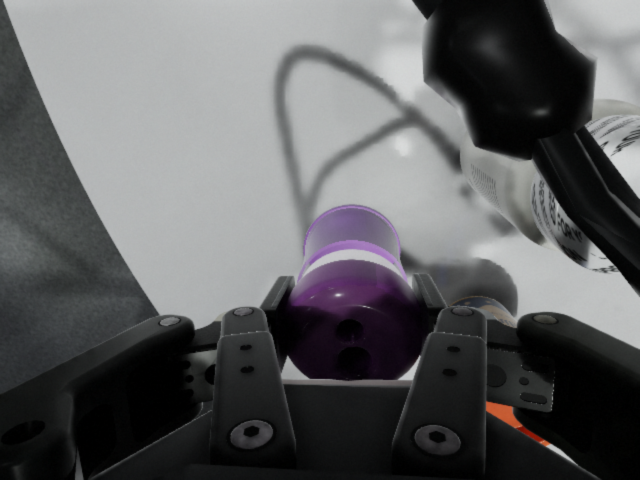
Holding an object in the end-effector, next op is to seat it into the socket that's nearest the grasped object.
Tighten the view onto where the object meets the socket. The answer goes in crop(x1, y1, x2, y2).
crop(200, 200, 420, 420)
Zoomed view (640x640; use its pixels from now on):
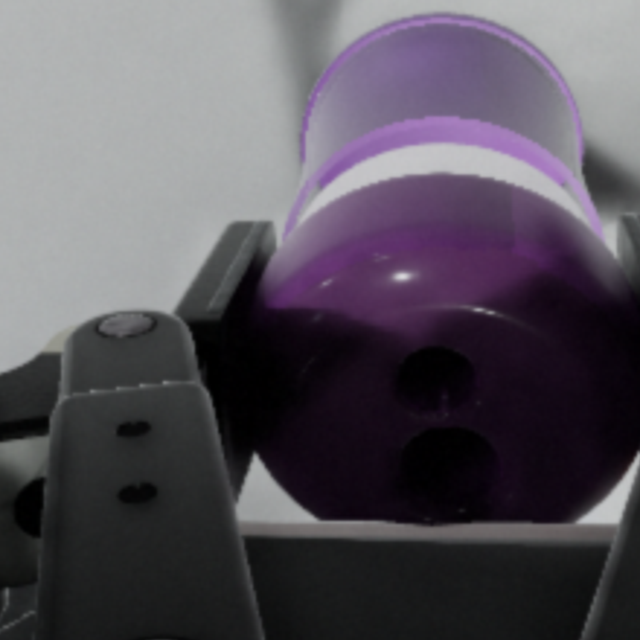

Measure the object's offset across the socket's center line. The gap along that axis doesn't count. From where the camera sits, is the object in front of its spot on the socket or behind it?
in front

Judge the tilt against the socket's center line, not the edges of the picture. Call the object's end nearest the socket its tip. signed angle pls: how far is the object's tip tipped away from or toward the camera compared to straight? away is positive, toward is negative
-6°

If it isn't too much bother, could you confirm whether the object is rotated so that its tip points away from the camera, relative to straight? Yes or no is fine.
No

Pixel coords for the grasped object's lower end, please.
[443, 281]

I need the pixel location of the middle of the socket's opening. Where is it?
[441, 267]

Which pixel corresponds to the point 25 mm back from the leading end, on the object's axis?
[442, 414]

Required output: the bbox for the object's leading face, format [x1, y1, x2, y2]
[287, 143, 601, 403]

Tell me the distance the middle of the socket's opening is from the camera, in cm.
16.4 cm

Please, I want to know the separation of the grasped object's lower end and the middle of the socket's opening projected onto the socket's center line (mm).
8.2 mm

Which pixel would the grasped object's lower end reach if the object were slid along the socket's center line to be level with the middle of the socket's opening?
[442, 251]

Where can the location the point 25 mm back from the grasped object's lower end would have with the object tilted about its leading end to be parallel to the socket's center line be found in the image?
[444, 394]
